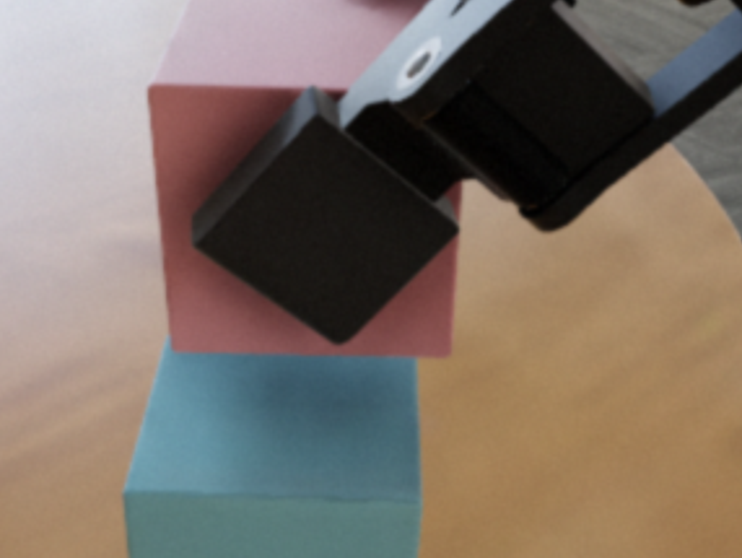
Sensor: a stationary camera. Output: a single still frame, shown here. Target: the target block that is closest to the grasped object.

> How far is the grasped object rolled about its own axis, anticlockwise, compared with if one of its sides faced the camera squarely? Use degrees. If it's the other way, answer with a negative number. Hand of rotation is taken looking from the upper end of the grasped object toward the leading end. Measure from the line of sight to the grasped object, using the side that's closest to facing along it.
-3

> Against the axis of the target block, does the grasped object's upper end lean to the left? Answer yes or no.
Yes

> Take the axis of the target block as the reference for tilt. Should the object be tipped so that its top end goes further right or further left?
right

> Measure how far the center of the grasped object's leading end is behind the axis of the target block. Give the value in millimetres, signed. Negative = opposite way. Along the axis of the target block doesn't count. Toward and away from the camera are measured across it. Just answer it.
+14.2
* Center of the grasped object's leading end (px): (318, 285)
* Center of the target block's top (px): (283, 409)
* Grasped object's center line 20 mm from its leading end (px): (317, 125)
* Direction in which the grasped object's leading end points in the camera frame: [-0.03, 0.83, 0.55]
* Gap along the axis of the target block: 7.5 mm
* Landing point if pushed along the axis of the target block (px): (317, 339)
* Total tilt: 2°
